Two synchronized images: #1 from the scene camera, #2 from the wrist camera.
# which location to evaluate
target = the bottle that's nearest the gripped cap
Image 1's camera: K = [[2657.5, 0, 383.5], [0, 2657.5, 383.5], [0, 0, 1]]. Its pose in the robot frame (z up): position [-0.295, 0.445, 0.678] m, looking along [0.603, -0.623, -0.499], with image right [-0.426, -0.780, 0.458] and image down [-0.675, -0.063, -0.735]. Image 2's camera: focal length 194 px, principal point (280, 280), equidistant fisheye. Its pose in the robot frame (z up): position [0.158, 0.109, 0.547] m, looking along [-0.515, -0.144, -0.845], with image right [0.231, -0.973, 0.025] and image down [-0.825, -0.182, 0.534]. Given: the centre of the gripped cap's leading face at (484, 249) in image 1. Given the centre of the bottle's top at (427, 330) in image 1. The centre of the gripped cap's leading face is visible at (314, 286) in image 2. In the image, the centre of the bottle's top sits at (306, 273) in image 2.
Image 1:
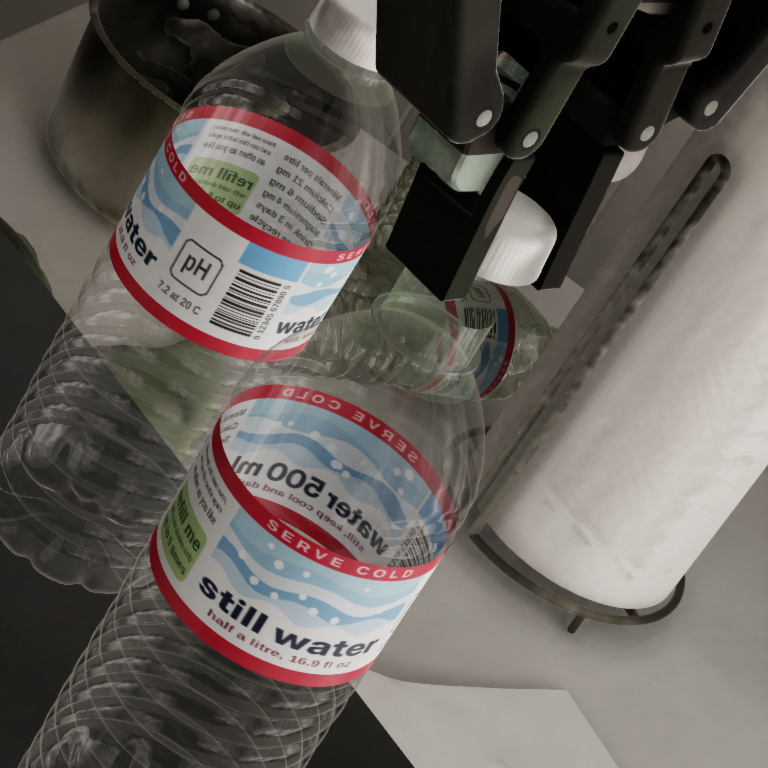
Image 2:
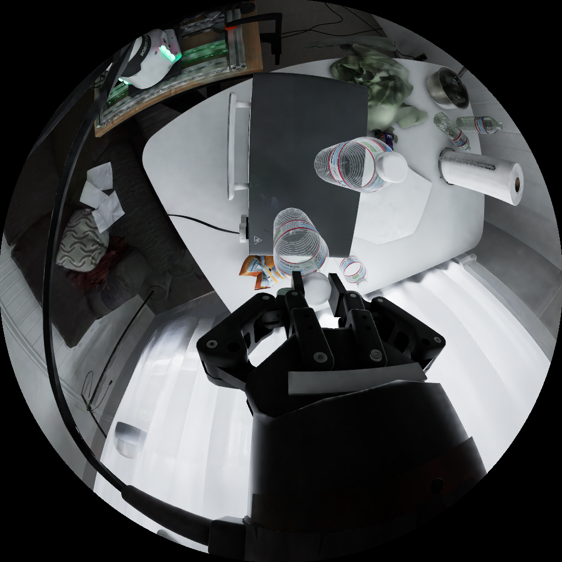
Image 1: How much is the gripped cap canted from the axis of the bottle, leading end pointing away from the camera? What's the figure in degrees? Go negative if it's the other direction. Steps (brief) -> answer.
If it were straight, the gripped cap would be seen about 64° from end-on
It's seen about 64° from end-on
Its tail end leans 64 - 64 = 0°
Final answer: 0

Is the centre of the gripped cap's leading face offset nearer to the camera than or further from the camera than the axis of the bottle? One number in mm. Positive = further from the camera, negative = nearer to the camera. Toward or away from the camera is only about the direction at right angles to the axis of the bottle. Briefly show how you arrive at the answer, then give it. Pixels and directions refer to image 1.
Image 1: leading end at (484, 249), bottle at (427, 330)
Image 2: leading end at (314, 286), bottle at (306, 273)
Let g be the gap along the axis, d the offset away from image 1's camera, and s the offset to the right in image 1
s ≈ 1.2 mm
In image 1 it looks 22.2 mm out along the axis: 0.88 g + 0.48 d = 22.2
In image 2 it looks 3.8 mm across the axis (right is positive): 0.97 d + 0.24 s = 3.8
Solving: g = 23.3 mm, d = 3.6 mm
Final answer: +3.6

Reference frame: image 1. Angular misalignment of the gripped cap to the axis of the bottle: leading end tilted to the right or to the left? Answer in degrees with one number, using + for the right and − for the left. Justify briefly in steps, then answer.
Leading end at (484, 249)
10 mm back along its center line: (503, 213)
If it were straight, that would be at (505, 215)
The difference has a component of 3.5 px to the left
At about 4.48 px/mm, that's 3.5 / 4.48 = 0.8 mm
Its tail end leans asin(0.8 / 10) = 5° that way, so its leading end points to the right
Final answer: +5
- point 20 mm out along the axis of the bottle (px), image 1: (469, 264)
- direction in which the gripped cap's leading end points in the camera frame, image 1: [-0.39, 0.78, 0.49]
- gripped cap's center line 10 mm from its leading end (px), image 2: (315, 292)
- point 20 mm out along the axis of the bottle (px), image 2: (309, 285)
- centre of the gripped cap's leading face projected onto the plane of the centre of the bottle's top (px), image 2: (310, 272)
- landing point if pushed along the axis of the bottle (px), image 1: (436, 326)
